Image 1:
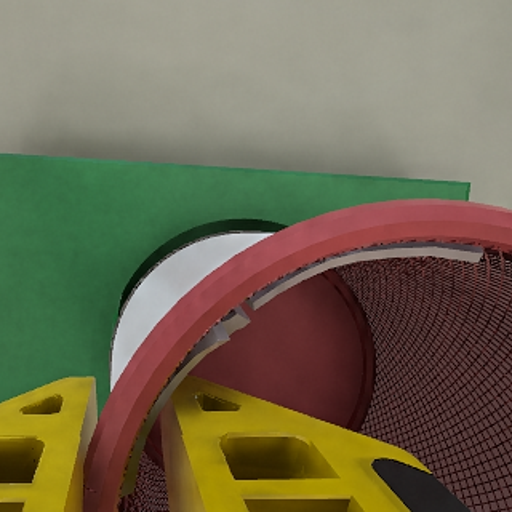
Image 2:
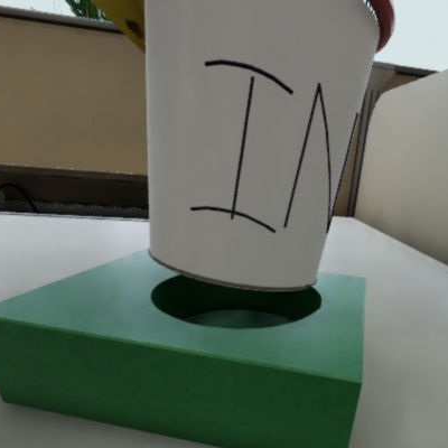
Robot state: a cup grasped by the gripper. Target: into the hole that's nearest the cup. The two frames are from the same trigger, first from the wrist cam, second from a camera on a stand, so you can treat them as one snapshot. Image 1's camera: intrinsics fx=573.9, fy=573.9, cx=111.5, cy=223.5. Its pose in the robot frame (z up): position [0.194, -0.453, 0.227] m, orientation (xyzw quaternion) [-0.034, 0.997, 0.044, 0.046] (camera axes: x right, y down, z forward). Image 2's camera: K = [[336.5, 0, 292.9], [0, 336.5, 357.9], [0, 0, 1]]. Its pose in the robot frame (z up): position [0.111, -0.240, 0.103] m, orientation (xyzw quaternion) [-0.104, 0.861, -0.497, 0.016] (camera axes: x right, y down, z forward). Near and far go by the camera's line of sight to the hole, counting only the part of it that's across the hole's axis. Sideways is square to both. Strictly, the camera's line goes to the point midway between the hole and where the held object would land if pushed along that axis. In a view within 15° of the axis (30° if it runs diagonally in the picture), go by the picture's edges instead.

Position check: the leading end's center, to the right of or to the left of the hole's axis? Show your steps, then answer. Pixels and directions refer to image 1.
Leading end at x=242, y=364, hole at x=241, y=350
Gap along the axis ≈ 13.5 mm
Pushed straight in, it lands at x=237, y=350
Its miss has a component of 4.3 px to the left
Scale that way ≈ 3.13 px/mm
Offset = 4.3 / 3.13 = 1.4 mm
Answer: Left
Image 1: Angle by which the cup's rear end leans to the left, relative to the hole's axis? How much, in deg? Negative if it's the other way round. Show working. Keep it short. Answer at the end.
Leading end at x=242, y=364
30 mm back along its center line: x=273, y=395
If it were straight, that would be at x=258, y=404
The difference has a component of 16.6 px to the right
At about 4.1 px/mm, that's 16.6 / 4.1 = 4.0 mm
Its rear end leans asin(4.0 / 30) = 8° that way, so its leading end points to the left
Answer: -8
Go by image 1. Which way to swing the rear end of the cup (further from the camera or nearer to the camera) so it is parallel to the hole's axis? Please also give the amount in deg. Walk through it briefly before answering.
Leading end at x=242, y=364
30 mm back along its center line: x=273, y=395
If it were straight, that would be at x=258, y=404
The difference has a component of 2.8 px nearer to the camera
At about 3.99 px/mm, that's 2.8 / 3.99 = 0.7 mm
Its rear end leans asin(0.7 / 30) = 1° that way, so its leading end points further from the camera
Answer: Further, 1°
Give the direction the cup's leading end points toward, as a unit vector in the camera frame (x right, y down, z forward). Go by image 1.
[-0.02, -0.01, 1.00]
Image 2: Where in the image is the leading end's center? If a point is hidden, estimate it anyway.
x=236, y=266
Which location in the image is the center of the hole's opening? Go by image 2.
x=239, y=292
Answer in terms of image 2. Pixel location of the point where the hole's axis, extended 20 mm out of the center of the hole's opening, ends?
x=239, y=252
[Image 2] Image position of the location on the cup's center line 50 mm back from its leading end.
x=251, y=148
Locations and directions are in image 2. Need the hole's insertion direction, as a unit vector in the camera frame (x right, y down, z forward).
[-0.08, 0.86, 0.51]
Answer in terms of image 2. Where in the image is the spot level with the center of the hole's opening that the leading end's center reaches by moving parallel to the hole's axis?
x=236, y=292
